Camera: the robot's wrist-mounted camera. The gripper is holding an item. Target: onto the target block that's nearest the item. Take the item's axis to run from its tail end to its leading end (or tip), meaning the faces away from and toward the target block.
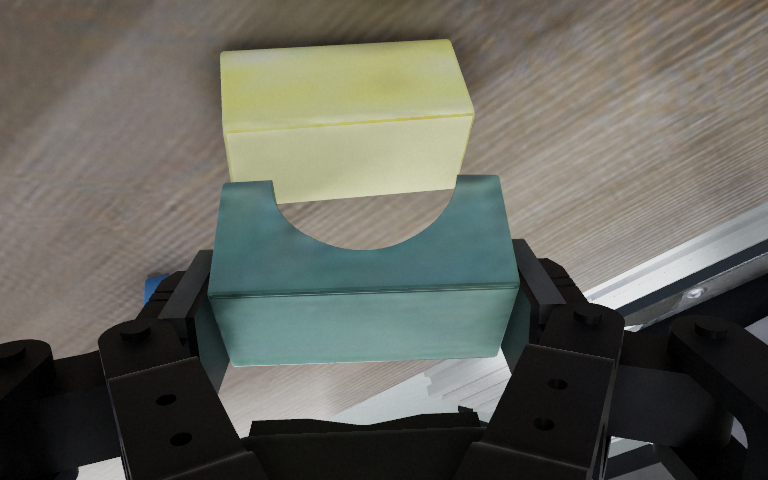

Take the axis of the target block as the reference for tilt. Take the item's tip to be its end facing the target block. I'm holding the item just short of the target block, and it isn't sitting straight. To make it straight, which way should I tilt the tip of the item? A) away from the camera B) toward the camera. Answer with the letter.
B
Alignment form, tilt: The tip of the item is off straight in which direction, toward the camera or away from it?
The tip is off straight by 4° away from the camera.
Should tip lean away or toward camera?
toward
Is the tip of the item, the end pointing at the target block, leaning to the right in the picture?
Yes
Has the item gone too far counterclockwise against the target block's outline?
Yes
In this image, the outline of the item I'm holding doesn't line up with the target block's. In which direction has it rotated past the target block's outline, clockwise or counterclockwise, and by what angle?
Counterclockwise, 3°.
